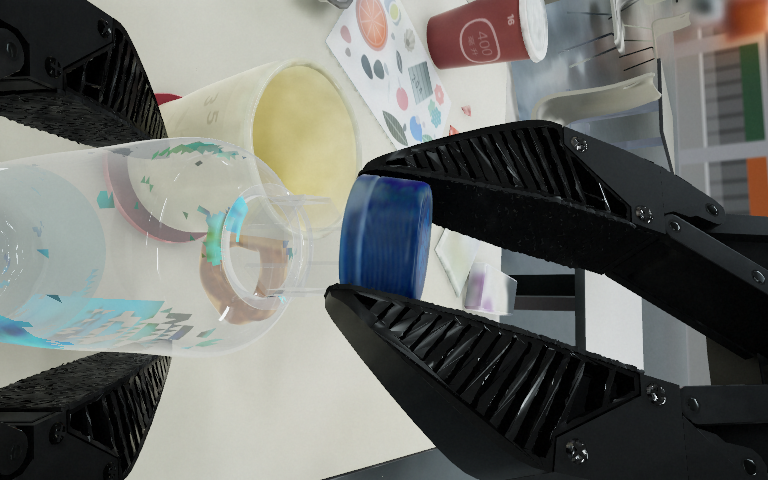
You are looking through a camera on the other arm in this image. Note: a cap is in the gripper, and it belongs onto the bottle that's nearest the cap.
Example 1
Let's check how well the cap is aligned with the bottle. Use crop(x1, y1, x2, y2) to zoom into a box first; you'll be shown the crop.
crop(190, 160, 400, 370)
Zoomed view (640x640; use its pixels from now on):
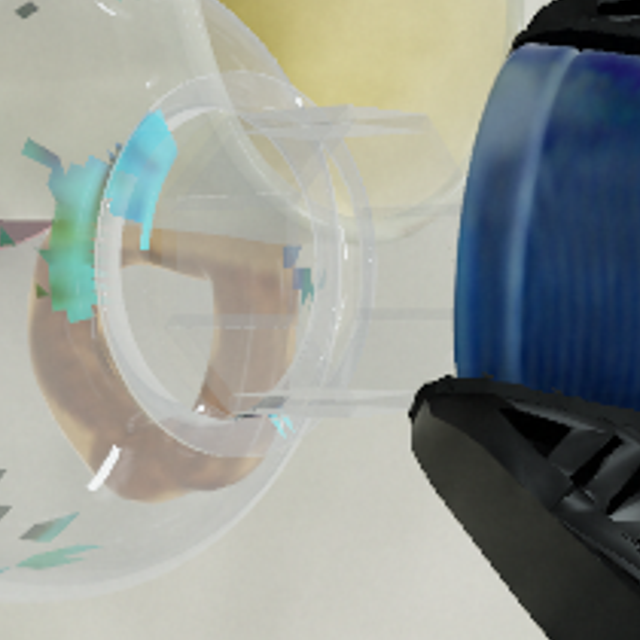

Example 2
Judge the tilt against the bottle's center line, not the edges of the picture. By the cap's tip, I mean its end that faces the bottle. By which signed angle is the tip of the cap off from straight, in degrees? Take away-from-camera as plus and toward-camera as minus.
-22°

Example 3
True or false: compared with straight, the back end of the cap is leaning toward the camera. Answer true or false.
false

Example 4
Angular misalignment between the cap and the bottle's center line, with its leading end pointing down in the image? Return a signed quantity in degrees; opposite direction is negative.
-8

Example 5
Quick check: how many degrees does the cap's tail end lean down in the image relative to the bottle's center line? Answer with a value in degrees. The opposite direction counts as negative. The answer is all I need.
+8

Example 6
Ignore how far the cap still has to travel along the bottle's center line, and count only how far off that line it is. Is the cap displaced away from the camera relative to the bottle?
Yes

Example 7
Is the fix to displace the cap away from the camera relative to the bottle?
No
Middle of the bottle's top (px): [390, 260]
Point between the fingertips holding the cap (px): [465, 214]
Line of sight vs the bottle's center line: 51°
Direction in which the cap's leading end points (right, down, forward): [-0.98, -0.11, 0.18]
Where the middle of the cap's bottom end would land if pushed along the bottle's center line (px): [428, 243]
